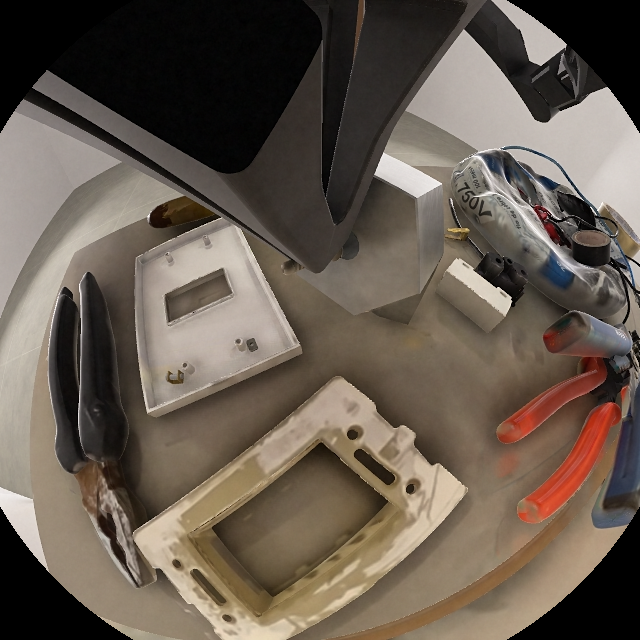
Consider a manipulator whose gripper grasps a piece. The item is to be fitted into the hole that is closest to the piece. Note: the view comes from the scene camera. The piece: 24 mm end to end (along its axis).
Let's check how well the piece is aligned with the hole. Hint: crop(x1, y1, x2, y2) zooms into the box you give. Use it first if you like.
crop(260, 200, 380, 320)
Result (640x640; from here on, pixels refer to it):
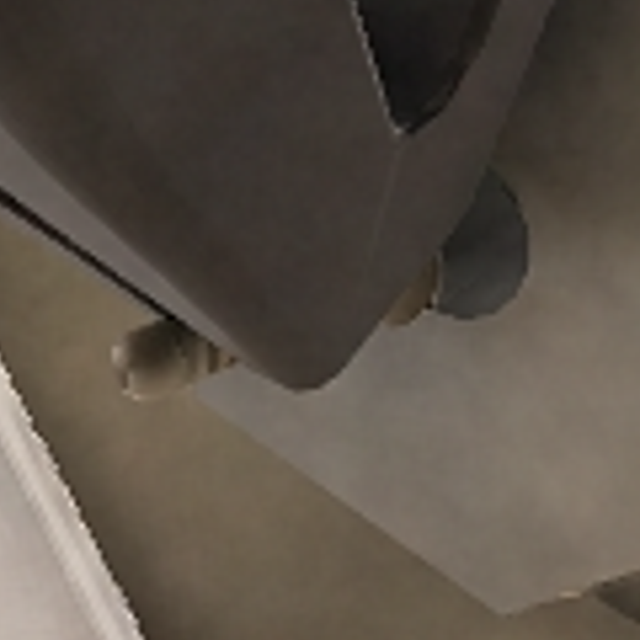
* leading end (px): (399, 265)
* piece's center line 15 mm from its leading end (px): (251, 321)
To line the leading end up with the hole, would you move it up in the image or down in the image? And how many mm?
0.2 mm up
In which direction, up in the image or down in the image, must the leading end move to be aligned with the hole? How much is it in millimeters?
0.2 mm up
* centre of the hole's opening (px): (443, 231)
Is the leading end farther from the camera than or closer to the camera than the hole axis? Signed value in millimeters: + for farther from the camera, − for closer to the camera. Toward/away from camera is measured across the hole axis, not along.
2.9
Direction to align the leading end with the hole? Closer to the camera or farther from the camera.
closer
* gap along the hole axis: 1.3 mm
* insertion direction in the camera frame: [0.58, -0.55, 0.60]
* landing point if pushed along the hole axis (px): (412, 256)
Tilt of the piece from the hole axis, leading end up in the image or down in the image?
down
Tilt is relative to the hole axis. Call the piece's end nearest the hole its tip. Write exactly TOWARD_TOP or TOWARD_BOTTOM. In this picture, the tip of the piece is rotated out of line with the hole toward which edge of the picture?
TOWARD_BOTTOM
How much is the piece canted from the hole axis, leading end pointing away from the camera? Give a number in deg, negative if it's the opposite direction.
12
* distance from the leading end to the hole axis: 2.9 mm
